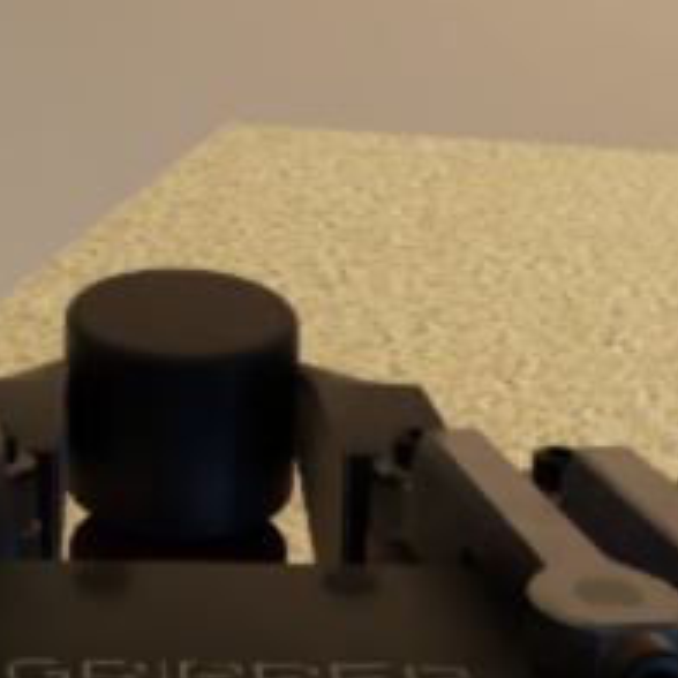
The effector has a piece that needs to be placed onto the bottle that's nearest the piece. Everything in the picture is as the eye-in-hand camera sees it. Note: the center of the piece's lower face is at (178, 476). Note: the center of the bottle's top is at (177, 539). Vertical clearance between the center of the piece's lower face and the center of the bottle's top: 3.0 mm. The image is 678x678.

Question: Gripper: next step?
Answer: Tilt the piece's top 5 deg away from the camera, pivoting on its lower end. Shift the piece 12.1 mm towards the camera. Then push it straight on.

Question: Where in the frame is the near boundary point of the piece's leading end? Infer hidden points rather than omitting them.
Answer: (178, 538)

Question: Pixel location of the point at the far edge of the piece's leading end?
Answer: (177, 422)

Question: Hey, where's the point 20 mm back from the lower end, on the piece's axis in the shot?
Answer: (181, 337)

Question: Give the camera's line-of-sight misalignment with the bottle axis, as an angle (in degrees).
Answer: 64 deg

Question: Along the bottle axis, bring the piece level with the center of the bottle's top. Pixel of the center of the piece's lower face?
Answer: (178, 498)
